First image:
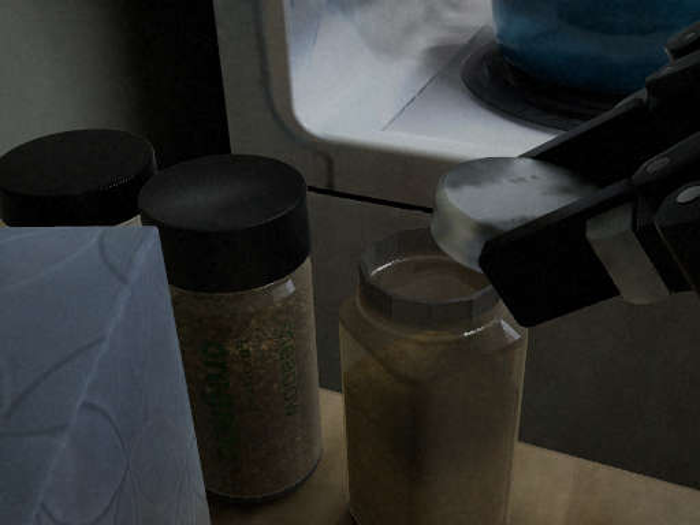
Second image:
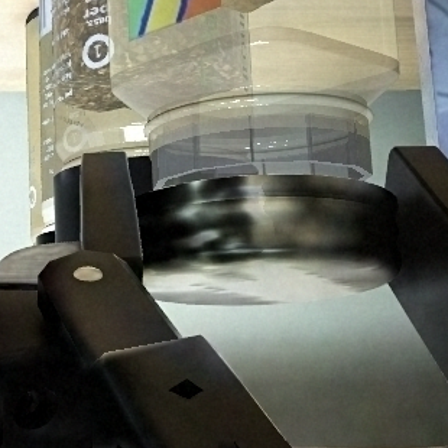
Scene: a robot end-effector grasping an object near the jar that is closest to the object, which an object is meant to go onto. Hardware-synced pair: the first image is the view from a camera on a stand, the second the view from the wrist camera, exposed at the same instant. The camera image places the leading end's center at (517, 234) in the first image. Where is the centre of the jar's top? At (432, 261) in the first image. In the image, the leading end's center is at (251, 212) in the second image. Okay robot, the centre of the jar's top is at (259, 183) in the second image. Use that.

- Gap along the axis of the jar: 8.5 mm
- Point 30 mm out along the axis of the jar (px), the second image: (269, 352)

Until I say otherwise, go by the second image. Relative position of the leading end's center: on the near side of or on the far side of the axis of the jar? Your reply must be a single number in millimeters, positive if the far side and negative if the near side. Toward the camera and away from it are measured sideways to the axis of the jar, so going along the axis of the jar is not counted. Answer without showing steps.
-20.9

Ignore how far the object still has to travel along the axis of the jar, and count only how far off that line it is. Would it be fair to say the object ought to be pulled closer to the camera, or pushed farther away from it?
pushed

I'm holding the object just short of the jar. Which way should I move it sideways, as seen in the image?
Right.

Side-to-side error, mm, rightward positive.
-1.5 mm

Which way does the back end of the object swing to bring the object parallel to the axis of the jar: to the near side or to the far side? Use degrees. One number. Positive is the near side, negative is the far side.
-5
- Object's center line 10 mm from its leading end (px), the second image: (256, 274)
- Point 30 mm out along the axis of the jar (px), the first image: (436, 155)
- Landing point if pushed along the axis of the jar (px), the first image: (514, 262)
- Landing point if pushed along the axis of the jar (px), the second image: (248, 160)
